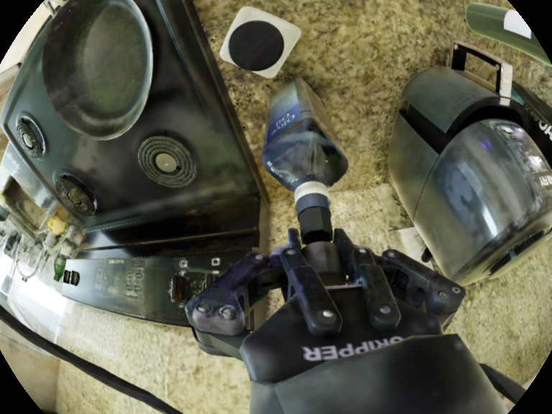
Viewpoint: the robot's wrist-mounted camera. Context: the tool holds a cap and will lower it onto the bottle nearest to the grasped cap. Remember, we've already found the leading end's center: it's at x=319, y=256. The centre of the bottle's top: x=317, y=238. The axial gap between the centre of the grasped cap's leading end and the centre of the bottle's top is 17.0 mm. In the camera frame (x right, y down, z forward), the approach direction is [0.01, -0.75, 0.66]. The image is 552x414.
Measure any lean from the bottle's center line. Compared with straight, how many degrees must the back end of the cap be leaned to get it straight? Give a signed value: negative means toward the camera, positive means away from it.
+11°
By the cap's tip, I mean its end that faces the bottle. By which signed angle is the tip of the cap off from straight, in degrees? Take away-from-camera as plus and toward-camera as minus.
+11°
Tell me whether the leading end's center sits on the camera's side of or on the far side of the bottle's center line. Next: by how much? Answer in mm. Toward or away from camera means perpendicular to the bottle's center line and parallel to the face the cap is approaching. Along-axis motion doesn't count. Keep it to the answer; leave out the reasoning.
2 mm to the camera's side
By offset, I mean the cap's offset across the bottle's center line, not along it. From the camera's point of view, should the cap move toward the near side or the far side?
Toward the far side.
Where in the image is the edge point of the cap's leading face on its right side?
x=341, y=252
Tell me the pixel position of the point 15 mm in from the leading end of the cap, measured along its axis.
x=321, y=272
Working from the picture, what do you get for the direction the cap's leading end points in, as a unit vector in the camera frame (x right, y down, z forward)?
[0.03, -0.61, 0.79]
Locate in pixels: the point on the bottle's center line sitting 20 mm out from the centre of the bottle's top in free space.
x=319, y=261
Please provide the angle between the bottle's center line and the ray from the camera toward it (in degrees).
58
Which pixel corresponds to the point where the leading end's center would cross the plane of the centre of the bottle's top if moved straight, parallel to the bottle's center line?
x=317, y=236
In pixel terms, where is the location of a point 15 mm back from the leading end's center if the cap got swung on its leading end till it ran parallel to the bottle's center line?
x=321, y=274
